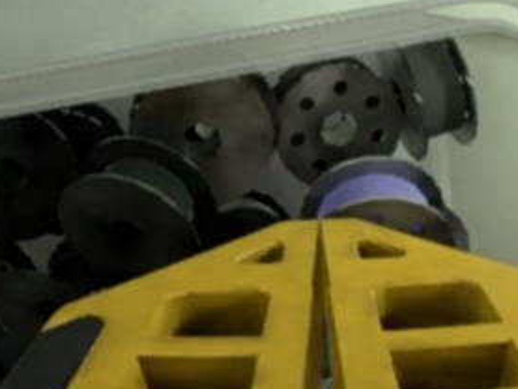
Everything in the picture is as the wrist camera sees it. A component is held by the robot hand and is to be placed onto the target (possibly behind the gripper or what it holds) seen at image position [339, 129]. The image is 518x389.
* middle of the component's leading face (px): (372, 213)
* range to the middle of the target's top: 11.9 cm
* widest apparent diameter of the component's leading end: 144 px
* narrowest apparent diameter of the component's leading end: 105 px
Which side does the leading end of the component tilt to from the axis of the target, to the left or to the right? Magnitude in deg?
right, 9°
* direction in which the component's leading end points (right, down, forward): [-0.08, -0.50, 0.86]
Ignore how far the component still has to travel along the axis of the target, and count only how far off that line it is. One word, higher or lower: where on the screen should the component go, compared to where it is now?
higher
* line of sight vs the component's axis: 43°
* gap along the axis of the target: 15 mm
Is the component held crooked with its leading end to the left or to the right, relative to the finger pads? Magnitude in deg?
Unclear from this view: probably between 17° left and 12° right. A closer look or another angle would help.
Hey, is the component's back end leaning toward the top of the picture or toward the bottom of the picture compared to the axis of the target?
down
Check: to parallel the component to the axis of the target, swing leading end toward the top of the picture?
no
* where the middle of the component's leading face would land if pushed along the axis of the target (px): (347, 175)
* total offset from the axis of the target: 8 mm
